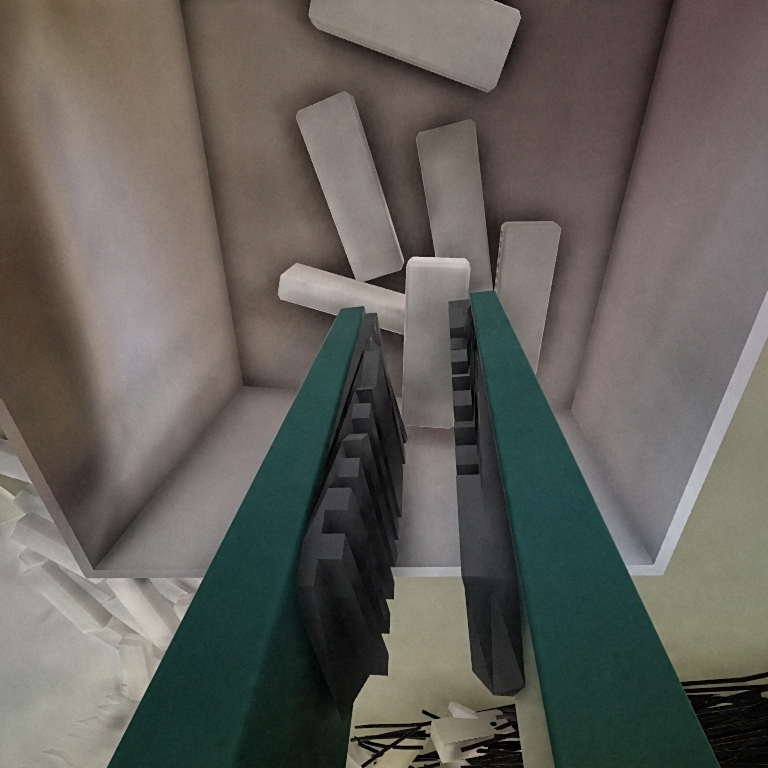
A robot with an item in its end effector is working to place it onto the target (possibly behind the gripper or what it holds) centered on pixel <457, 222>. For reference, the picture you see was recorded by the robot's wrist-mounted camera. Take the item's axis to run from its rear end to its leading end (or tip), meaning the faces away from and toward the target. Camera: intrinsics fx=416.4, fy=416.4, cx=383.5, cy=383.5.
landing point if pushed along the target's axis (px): (432, 320)
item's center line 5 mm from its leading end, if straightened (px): (432, 353)
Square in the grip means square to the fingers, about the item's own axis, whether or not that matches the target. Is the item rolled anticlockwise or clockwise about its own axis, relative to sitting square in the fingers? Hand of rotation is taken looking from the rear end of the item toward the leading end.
clockwise
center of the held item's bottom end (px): (432, 342)
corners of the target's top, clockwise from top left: (414, 133), (475, 116), (494, 297), (443, 307)
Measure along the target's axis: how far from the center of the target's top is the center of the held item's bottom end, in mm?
Can't tell exactly from nearly end-on: probably 4 to 15 mm. A look from the side would settle it.
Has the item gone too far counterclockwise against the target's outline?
No
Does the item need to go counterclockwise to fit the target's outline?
Yes
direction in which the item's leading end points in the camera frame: [0.12, -0.48, 0.87]
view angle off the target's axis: 9 deg
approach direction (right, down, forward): [0.10, -0.48, 0.87]
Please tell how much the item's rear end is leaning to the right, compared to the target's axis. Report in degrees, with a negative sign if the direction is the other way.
-1
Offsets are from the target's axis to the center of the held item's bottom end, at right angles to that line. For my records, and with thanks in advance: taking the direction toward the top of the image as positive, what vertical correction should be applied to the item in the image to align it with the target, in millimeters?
+20.1 mm
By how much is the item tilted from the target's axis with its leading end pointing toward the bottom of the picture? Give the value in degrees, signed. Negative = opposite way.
0
